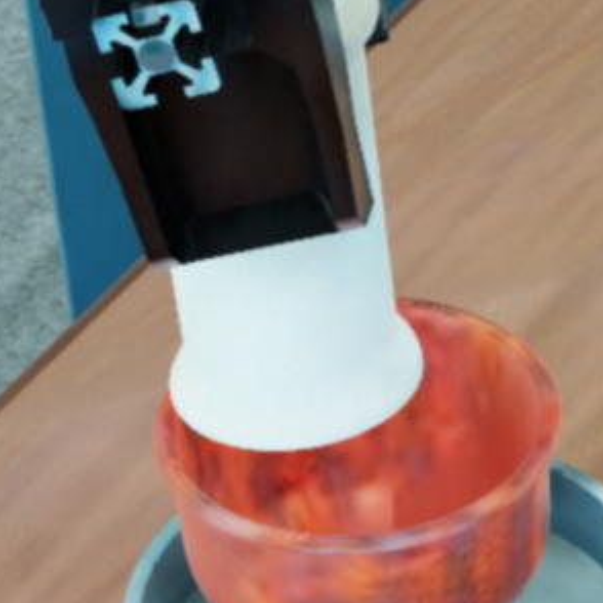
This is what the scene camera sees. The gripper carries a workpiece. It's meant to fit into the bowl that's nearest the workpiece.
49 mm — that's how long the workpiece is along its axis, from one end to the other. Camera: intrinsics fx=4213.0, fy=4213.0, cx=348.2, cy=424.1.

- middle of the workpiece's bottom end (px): (297, 378)
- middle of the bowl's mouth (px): (356, 414)
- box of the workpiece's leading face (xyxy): [171, 308, 422, 452]
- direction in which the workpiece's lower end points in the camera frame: [0.11, 0.82, 0.56]
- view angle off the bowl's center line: 52.1°
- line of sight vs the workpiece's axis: 56.4°
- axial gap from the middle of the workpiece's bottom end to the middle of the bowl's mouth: 3 mm
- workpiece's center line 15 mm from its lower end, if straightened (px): (285, 273)
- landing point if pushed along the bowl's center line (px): (299, 398)
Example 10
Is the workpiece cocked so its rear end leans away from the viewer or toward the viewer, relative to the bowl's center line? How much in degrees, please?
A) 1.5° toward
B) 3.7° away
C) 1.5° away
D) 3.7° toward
B
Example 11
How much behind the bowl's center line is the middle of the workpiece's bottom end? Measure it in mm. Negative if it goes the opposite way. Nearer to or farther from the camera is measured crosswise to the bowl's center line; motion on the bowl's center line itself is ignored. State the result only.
4
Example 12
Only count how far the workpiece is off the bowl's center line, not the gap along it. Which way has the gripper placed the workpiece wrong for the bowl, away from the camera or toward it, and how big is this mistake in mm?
Away from the camera, 4 mm.
